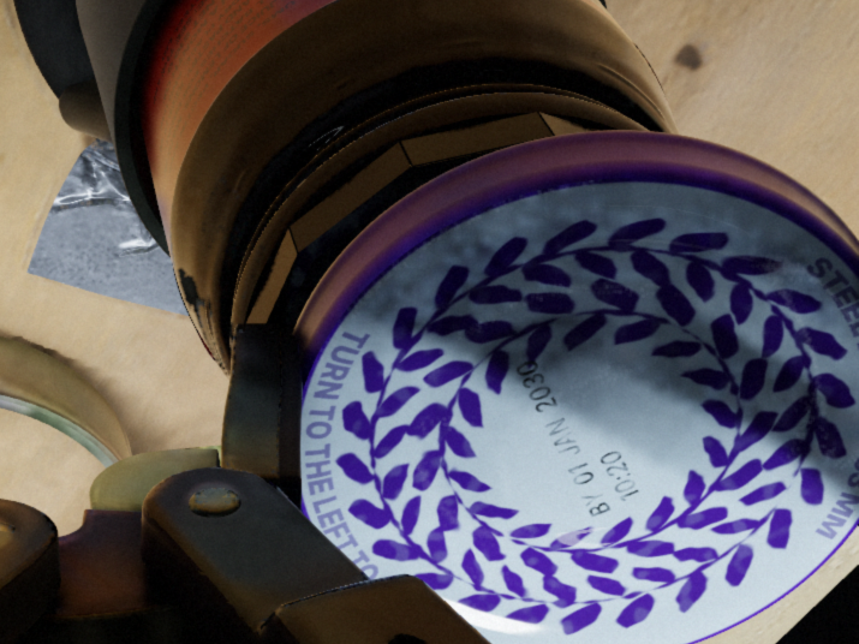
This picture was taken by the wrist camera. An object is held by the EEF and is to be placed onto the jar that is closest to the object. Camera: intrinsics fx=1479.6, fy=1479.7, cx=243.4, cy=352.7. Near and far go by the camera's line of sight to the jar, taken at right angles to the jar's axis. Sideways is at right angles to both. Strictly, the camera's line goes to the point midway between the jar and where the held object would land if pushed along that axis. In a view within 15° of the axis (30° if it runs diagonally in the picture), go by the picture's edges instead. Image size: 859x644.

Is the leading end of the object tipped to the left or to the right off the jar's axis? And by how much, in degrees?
Right, 7°
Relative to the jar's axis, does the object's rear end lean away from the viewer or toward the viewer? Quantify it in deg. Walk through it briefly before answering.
Leading end at (579, 406)
10 mm back along its center line: (596, 460)
If it were straight, that would be at (611, 464)
The difference has a component of 8.1 px toward the viewer
At about 6.82 px/mm, that's 8.1 / 6.82 = 1.2 mm
Its rear end leans asin(1.2 / 10) = 7° that way, so its leading end points away from the viewer
Final answer: Toward, 7°
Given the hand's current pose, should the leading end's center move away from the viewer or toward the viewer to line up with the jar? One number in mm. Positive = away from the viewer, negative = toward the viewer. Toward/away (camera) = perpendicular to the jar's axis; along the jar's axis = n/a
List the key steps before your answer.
Leading end at (579, 406), jar at (497, 365)
Gap along the axis ≈ 13.9 mm
Pushed straight on, it lands at (540, 334)
Its miss has a component of 8.0 px toward the viewer
Scale that way ≈ 6.48 px/mm
Offset = 8.0 / 6.48 = 1.2 mm
Final answer: 1.2
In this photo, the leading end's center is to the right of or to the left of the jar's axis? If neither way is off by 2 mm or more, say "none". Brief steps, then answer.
Leading end at (579, 406), jar at (497, 365)
Gap along the axis ≈ 13.9 mm
Pushed straight on, it lands at (540, 334)
Its miss has a component of 52.2 px to the right
Scale that way ≈ 8.58 px/mm
Offset = 52.2 / 8.58 = 6.1 mm
Final answer: Right
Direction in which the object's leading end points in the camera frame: [0.01, -0.54, 0.84]
